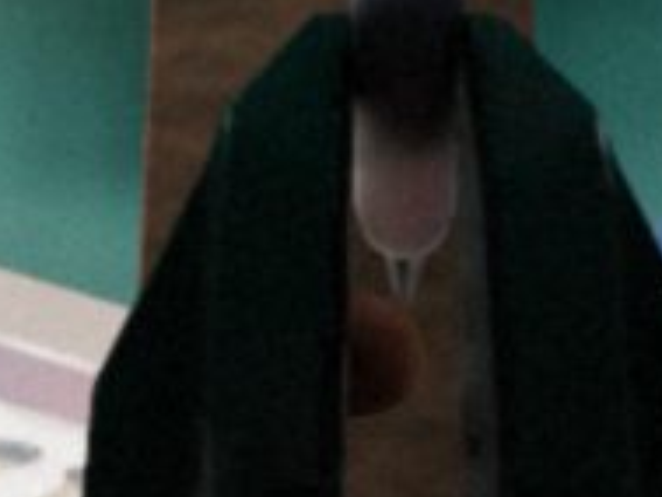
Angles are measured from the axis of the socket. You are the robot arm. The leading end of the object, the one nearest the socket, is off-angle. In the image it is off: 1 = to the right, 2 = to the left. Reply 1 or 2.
1
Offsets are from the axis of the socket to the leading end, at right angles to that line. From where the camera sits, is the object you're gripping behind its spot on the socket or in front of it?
Behind
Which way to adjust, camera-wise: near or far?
Near.
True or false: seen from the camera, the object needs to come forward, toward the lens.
True
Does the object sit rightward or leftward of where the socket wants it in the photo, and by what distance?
Rightward, 4.1 mm
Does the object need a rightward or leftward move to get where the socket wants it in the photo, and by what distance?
Leftward, 4.1 mm
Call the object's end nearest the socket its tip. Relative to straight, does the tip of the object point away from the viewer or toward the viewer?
away
